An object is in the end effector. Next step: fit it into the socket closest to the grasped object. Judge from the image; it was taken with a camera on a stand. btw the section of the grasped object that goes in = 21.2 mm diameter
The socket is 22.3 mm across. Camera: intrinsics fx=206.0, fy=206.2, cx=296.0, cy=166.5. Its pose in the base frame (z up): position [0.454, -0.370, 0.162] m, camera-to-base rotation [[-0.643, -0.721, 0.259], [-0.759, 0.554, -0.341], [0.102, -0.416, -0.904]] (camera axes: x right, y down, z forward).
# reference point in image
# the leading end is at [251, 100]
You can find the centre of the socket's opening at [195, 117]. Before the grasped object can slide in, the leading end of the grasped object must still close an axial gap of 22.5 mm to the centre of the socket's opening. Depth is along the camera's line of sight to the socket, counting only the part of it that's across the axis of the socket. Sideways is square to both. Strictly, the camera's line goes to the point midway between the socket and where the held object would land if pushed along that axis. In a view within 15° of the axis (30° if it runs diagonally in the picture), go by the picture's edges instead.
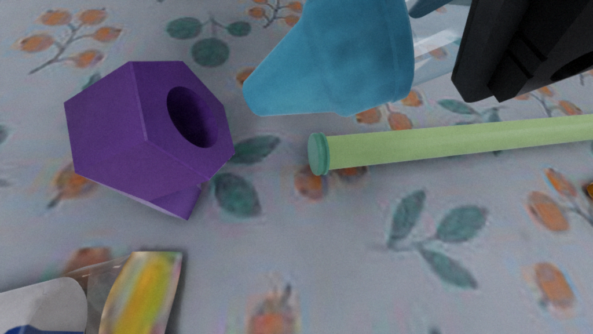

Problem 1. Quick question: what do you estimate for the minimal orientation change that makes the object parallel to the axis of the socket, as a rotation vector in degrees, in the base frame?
[0, -1, -1]
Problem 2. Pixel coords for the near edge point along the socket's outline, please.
[175, 126]
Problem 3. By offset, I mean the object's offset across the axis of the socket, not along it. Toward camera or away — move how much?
1.5 mm away from the camera.
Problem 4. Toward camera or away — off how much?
1.5 mm toward the camera.
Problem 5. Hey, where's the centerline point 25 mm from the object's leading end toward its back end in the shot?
[325, 65]
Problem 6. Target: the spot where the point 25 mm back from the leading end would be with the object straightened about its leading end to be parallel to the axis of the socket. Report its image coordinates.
[326, 66]
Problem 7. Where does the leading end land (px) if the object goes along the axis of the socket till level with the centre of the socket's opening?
[196, 124]
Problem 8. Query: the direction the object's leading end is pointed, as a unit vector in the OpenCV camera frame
[-0.91, 0.30, 0.29]
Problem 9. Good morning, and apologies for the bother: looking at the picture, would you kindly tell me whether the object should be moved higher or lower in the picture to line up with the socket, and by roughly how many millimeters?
Higher, by 2.1 mm
